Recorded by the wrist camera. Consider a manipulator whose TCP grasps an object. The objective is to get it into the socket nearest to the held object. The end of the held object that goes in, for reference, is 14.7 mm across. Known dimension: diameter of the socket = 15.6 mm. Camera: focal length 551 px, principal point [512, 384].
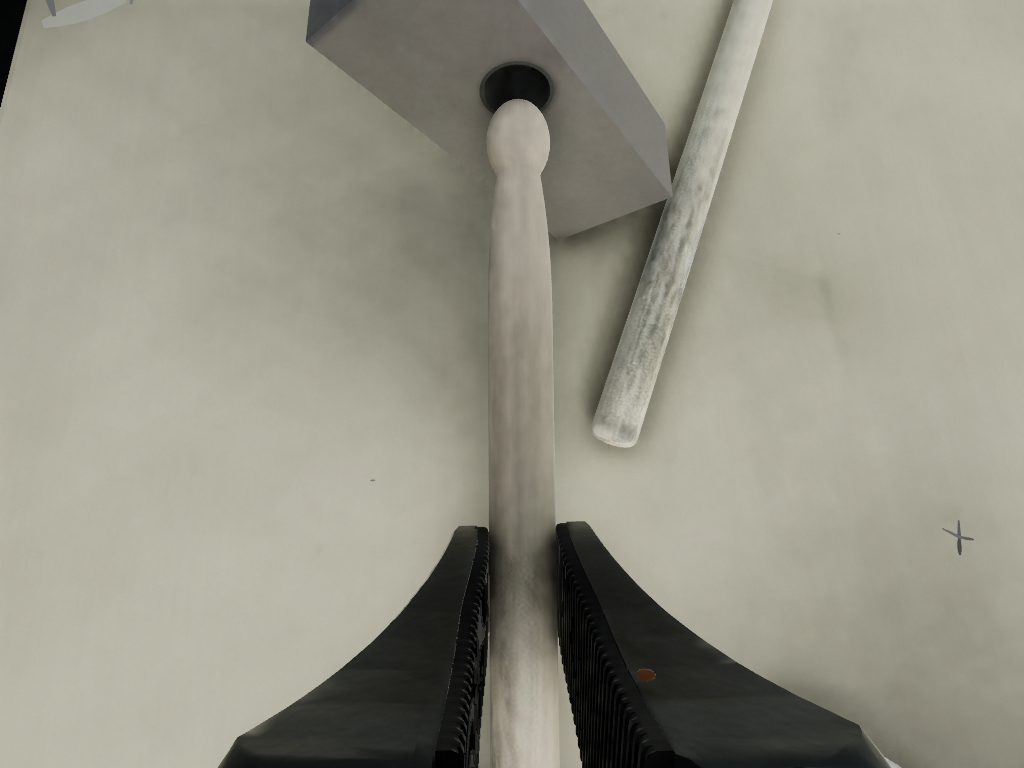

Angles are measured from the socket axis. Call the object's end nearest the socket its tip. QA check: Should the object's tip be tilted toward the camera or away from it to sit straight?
The tip should be tilted 11° away from the camera.
